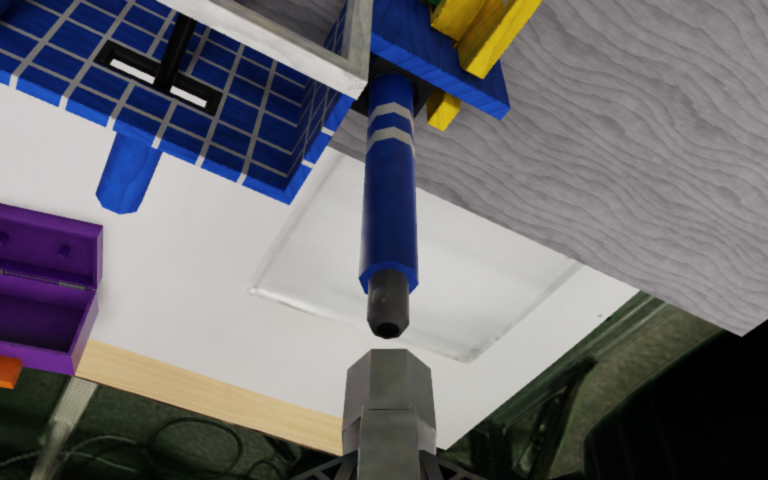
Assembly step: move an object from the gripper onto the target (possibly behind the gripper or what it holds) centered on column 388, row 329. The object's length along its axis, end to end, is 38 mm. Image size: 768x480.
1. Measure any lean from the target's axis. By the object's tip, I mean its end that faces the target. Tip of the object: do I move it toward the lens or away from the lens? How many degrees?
Toward the lens, 17°
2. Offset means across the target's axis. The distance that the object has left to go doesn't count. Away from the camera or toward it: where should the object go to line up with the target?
Toward it
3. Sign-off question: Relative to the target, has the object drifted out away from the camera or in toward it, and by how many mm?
Out away from the camera, 5 mm
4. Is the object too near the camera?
No
